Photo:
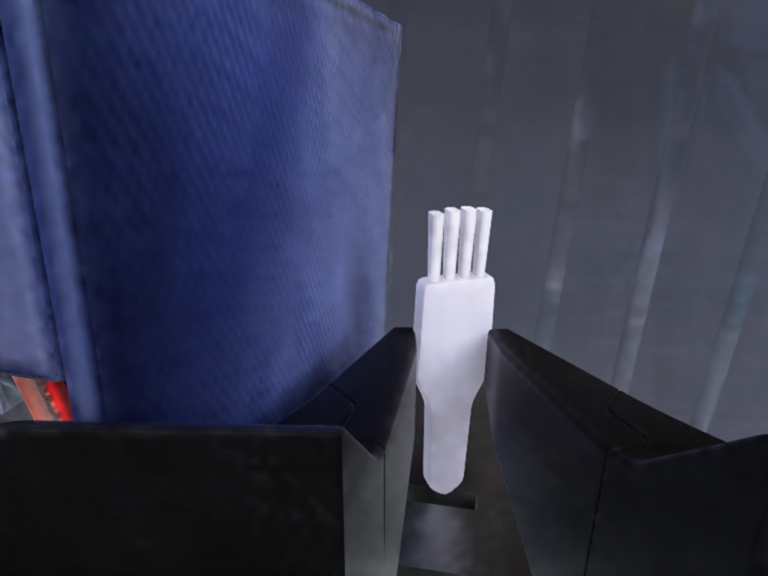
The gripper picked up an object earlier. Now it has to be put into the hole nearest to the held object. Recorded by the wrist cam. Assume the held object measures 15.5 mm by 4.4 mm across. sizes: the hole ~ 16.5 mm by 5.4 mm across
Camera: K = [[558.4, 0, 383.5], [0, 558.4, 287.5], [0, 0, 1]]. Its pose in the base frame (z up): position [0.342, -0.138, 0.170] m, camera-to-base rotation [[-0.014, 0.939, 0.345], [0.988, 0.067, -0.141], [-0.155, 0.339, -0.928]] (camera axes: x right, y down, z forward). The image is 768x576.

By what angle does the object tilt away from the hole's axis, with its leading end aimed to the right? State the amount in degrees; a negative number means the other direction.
1

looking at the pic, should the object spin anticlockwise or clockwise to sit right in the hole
clockwise

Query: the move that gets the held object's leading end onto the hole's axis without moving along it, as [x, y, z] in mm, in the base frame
[0.0, -0.5, -0.1]

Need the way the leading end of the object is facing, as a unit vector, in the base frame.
[1.00, 0.00, -0.04]

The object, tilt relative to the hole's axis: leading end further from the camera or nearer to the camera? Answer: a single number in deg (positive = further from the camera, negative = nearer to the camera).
2

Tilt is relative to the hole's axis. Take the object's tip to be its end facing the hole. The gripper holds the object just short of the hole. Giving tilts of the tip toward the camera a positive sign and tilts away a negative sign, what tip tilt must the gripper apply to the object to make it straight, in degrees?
+2°

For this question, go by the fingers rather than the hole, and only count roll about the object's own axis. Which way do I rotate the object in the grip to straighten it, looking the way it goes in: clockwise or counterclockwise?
clockwise

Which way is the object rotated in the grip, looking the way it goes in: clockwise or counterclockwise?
counterclockwise

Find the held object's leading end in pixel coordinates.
[442, 488]

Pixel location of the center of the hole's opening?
[439, 496]

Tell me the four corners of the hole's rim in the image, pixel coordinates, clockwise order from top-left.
[403, 483], [477, 492], [477, 510], [400, 499]

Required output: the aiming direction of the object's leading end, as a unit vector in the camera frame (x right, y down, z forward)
[-0.01, 0.93, 0.38]

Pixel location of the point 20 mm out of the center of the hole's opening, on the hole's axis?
[445, 418]

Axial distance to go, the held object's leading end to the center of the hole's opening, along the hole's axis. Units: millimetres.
2.2 mm

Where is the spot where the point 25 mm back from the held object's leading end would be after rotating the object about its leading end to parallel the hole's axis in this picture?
[450, 388]

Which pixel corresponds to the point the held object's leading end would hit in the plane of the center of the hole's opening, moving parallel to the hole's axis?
[441, 496]
